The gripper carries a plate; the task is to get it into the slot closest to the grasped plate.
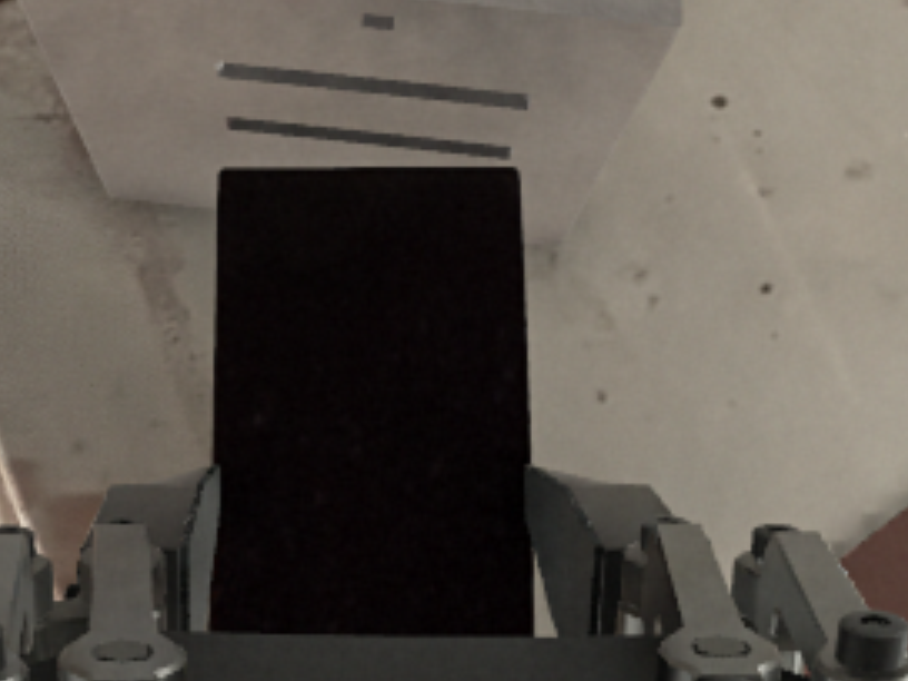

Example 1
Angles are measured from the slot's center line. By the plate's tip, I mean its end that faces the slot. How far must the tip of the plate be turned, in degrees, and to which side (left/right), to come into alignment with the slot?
7 degrees, right

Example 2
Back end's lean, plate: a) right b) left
a

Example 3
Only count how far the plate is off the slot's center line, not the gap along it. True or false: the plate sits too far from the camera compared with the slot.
False

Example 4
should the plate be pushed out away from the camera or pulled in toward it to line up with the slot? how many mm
pushed out away from the camera, 2.5 mm

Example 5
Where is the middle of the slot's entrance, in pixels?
[373, 85]

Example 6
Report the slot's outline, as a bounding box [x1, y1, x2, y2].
[214, 62, 532, 110]

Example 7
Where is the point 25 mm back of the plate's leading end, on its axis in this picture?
[371, 311]

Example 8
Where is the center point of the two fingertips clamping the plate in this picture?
[372, 485]

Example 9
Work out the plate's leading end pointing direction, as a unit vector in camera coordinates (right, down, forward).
[0.02, -0.95, 0.31]

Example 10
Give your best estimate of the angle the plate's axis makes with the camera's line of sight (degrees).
70

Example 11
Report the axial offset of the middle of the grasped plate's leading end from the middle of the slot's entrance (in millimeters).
16.4

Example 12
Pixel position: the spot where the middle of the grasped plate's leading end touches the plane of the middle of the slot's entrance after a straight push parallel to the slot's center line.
[378, 80]
